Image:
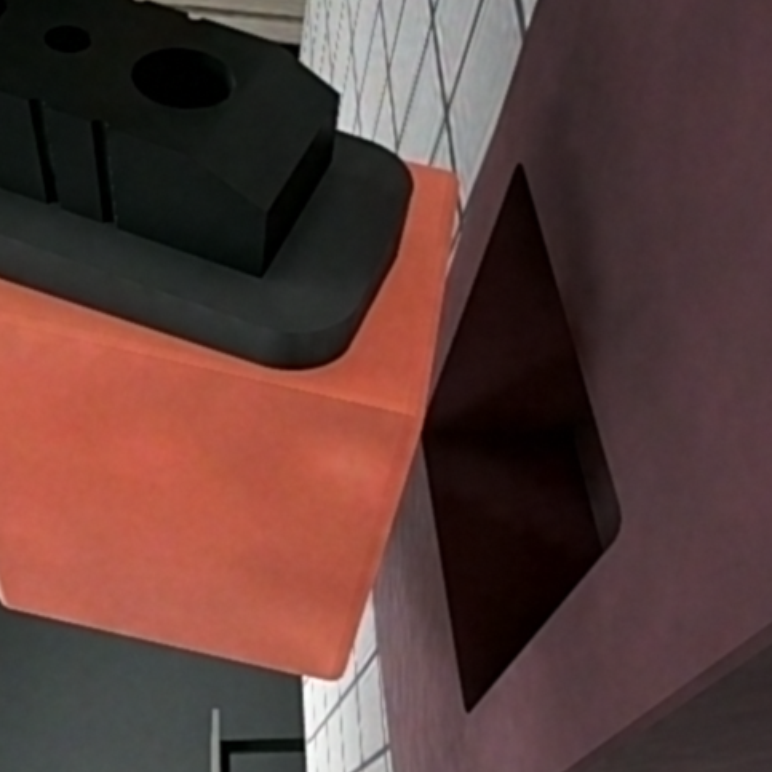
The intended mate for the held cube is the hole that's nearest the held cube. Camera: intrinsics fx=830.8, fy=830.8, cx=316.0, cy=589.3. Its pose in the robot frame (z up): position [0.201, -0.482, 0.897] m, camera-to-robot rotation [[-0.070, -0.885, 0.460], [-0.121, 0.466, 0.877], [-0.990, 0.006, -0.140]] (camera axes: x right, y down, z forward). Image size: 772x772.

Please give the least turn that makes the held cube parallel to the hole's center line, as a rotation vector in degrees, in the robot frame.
[1, -16, 0]

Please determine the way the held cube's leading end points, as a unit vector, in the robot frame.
[-0.27, -0.02, -0.96]

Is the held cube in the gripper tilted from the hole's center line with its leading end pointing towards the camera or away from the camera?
Towards

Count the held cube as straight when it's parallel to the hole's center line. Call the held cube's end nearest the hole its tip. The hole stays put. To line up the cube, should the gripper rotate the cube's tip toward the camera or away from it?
Rotate the tip 10° away from the camera.

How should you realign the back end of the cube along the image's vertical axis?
Tilt it down

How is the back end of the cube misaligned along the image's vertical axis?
Tilted up

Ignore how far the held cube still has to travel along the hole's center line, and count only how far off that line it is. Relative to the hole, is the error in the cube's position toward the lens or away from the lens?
Toward the lens

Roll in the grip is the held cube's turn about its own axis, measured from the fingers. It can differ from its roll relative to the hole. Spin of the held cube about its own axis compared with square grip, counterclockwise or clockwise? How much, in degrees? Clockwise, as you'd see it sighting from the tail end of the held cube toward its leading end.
Counterclockwise, 7°

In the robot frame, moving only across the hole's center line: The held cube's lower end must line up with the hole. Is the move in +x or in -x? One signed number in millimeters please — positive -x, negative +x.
1

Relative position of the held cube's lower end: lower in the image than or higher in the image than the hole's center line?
Higher

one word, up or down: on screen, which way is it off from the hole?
up

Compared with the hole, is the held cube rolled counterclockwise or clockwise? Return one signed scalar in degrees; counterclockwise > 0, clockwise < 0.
9

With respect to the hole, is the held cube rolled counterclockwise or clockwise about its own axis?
Counterclockwise

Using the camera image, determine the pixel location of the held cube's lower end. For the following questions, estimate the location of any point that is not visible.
[400, 439]

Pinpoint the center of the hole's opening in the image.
[490, 463]

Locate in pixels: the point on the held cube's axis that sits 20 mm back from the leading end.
[195, 392]

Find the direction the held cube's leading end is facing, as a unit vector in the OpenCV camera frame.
[0.97, 0.22, 0.00]

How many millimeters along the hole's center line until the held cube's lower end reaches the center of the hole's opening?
10 mm

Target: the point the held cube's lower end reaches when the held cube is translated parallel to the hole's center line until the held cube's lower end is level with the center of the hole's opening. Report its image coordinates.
[497, 441]

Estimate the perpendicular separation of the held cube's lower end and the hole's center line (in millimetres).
3 mm
